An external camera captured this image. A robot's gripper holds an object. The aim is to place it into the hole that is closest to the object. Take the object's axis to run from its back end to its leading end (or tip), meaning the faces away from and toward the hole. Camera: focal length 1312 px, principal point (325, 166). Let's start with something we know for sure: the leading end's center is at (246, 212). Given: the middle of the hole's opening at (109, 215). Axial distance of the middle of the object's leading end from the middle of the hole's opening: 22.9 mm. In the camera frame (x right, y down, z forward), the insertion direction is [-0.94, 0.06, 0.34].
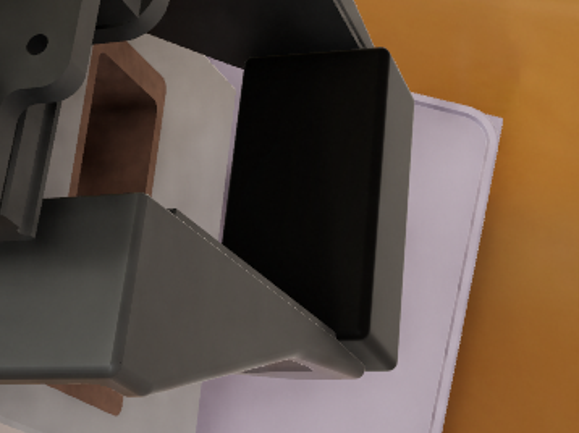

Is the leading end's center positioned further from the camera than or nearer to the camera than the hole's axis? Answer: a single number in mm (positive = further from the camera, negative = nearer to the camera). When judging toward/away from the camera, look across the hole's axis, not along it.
5.9
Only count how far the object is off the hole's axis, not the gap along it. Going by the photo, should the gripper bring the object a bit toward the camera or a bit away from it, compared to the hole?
A bit toward the camera, 5.9 mm.
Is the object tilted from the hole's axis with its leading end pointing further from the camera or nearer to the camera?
Nearer
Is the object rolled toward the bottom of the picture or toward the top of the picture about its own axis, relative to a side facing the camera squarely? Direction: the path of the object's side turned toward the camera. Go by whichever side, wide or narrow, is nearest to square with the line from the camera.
Up
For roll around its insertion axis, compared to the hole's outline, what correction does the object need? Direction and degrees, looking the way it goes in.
Counterclockwise 2°
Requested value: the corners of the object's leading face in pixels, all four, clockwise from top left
(242, 54), (280, 106), (250, 373), (206, 338)
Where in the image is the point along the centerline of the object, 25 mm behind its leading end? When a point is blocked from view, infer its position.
(388, 207)
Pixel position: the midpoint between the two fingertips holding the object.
(341, 228)
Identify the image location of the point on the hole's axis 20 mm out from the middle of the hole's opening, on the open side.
(215, 210)
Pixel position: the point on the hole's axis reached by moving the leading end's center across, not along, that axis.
(231, 209)
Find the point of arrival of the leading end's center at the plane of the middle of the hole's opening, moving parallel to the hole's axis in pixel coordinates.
(126, 218)
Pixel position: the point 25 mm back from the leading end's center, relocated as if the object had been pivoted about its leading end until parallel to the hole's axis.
(387, 205)
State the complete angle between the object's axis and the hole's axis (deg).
2 degrees
